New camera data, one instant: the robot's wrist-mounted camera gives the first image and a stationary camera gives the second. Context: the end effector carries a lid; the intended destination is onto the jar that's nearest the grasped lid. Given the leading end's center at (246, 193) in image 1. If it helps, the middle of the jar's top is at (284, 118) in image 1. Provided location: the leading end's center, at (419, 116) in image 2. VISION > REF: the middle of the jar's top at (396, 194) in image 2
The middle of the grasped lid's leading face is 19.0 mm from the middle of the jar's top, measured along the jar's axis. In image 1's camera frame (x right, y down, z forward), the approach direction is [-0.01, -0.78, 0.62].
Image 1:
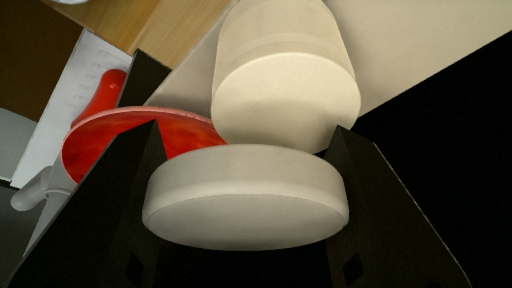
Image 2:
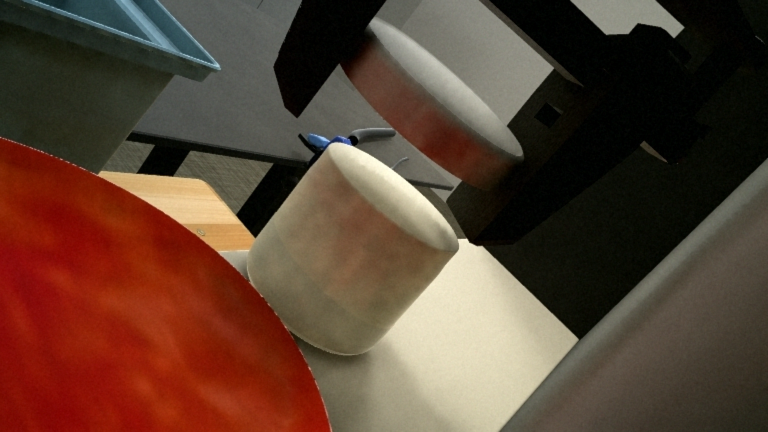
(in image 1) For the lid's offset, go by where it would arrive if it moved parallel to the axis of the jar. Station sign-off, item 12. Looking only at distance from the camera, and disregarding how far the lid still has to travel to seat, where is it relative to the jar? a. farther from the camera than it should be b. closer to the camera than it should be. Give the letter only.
a
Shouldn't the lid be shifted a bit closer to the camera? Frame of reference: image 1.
Yes
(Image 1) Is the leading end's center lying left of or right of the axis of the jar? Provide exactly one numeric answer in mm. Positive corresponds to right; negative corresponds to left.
-10.3
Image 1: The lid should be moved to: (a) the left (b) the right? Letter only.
b
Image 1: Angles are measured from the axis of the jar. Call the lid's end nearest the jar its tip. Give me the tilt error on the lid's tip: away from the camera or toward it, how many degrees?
Toward the camera, 6°
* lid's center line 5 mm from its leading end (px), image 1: (246, 213)
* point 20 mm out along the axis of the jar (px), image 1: (291, 183)
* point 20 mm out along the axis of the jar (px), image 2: (450, 129)
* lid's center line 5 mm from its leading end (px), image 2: (435, 98)
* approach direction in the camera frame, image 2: [-0.61, 0.74, 0.28]
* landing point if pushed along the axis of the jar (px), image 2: (366, 183)
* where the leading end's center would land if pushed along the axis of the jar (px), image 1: (247, 133)
